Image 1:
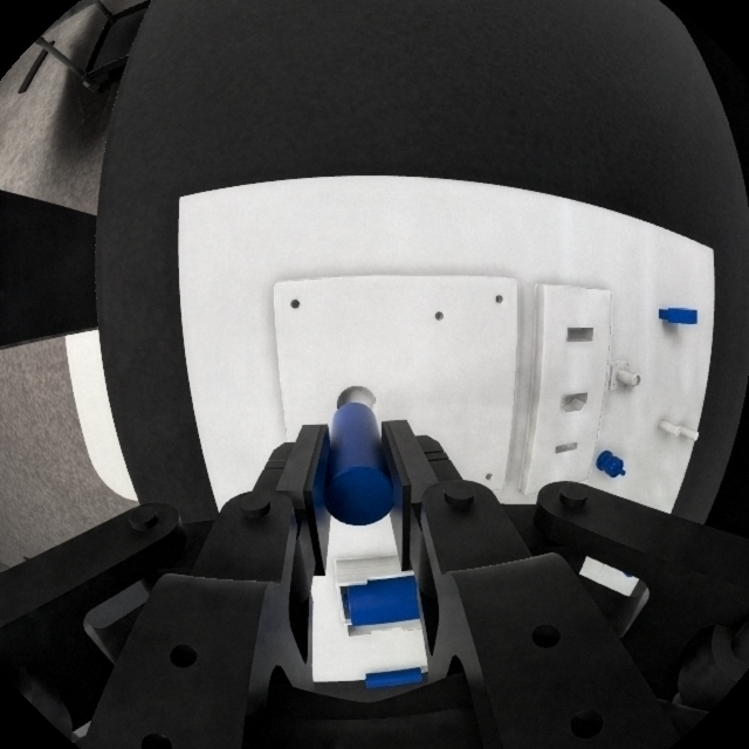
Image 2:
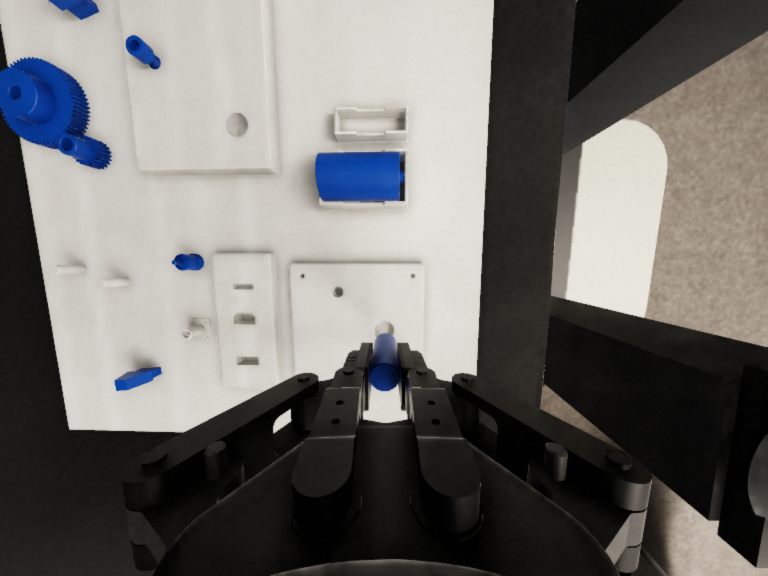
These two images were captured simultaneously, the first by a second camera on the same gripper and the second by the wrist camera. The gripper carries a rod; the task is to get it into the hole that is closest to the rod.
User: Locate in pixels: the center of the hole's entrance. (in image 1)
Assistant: [356, 405]

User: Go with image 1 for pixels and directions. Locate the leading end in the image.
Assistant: [354, 423]

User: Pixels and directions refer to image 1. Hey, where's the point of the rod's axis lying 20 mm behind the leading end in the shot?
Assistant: [355, 446]

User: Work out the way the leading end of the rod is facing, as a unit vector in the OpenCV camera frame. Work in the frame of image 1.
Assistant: [-0.08, -0.20, 0.98]

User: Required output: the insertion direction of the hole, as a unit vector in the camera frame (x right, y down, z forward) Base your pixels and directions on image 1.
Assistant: [-0.10, -0.22, 0.97]

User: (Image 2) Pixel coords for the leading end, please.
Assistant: [385, 343]

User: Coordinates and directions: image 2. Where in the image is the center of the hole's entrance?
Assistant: [383, 330]

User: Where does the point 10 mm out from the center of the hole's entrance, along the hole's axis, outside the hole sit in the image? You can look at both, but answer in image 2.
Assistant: [383, 334]

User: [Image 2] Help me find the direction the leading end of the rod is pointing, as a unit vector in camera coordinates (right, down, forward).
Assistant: [0.01, -0.14, 0.99]

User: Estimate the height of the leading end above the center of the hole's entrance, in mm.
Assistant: 26.7

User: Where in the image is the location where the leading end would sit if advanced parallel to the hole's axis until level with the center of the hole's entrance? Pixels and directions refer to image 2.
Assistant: [386, 332]

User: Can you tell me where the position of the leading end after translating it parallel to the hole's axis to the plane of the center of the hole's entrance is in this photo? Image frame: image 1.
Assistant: [351, 401]

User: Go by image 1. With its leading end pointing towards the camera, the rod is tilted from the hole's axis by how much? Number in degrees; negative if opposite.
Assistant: -1

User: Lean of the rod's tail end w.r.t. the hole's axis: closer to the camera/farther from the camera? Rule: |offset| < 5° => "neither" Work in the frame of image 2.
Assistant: neither

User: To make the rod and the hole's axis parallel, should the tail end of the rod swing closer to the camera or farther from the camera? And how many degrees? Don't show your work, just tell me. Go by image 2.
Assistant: 1° closer

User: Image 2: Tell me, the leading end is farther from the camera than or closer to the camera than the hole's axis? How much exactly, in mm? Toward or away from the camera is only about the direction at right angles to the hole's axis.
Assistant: 1.5 mm farther

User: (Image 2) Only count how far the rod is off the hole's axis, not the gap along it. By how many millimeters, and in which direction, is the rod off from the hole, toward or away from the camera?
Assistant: 1.5 mm away from the camera
